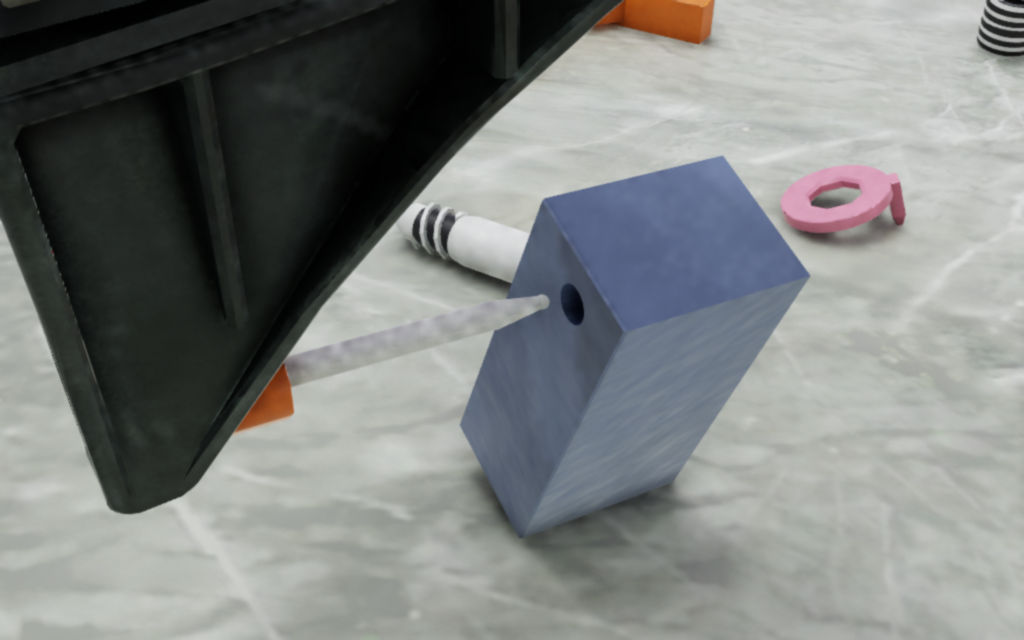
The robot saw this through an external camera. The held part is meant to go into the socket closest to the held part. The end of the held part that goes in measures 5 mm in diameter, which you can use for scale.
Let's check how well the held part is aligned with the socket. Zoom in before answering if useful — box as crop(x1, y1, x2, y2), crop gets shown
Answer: crop(370, 160, 650, 440)
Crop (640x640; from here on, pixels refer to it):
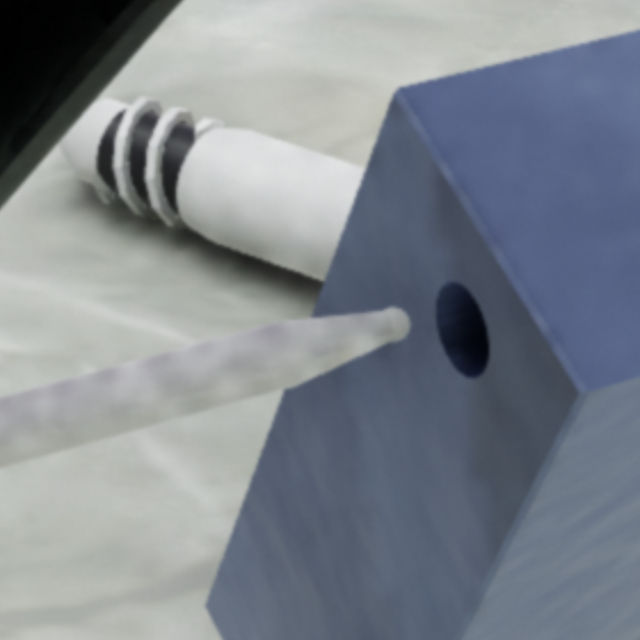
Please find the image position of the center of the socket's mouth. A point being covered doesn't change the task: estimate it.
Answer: [462, 330]
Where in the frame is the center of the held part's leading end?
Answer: [408, 320]
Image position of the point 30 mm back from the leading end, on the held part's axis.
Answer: [38, 422]
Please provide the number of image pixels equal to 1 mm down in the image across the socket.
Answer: 13.1
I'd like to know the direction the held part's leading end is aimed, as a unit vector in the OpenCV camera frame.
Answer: [0.90, -0.25, 0.35]
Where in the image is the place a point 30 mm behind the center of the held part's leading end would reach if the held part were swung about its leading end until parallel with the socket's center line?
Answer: [49, 421]
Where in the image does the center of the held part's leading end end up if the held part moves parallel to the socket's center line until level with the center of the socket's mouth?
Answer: [454, 307]
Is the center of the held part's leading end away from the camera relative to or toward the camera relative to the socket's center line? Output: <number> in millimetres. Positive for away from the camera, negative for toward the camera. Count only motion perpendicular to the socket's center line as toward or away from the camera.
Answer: +0.2
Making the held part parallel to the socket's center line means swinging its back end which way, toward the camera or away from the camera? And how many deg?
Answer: toward, 5 degrees
